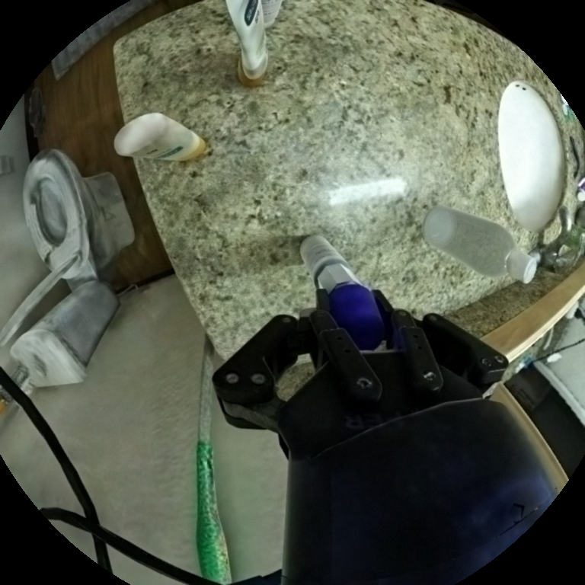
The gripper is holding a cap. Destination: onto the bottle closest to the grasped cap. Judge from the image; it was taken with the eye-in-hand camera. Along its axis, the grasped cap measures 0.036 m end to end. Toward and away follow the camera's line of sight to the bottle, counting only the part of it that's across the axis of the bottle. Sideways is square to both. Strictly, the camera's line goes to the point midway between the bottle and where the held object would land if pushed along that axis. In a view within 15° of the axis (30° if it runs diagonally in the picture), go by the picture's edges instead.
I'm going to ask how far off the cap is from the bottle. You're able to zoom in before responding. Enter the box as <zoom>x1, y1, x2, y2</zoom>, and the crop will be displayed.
<zoom>310, 260, 410, 360</zoom>
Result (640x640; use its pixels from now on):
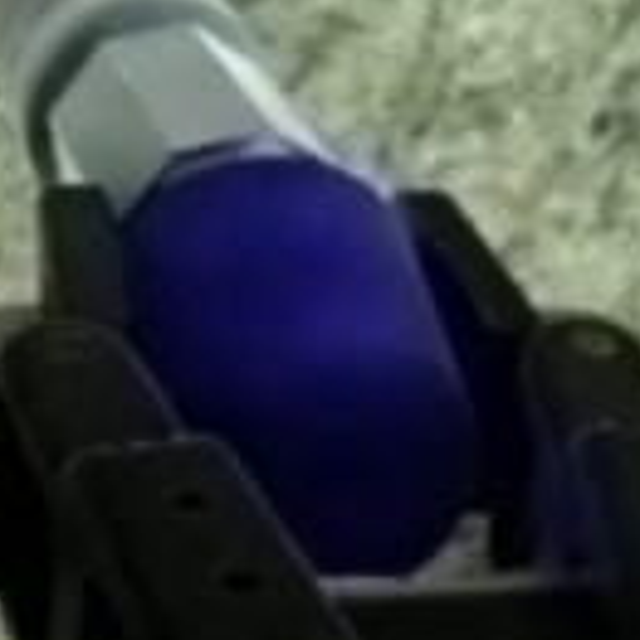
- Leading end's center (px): [256, 293]
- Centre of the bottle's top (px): [234, 248]
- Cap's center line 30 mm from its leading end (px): [300, 482]
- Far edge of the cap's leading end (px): [319, 394]
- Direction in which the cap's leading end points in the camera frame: [0.05, -0.56, 0.83]
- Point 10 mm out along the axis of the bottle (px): [263, 293]
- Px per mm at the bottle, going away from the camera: 7.0
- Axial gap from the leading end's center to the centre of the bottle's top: 7 mm
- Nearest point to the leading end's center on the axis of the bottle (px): [255, 280]
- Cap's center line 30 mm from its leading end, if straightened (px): [357, 456]
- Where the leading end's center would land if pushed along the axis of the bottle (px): [235, 260]
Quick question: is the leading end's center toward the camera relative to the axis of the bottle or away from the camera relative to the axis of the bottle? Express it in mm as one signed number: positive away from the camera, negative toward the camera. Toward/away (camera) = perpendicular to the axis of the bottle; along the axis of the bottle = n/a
1
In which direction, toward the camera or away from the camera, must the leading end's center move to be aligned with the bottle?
Toward
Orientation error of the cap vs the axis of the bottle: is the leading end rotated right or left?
Right
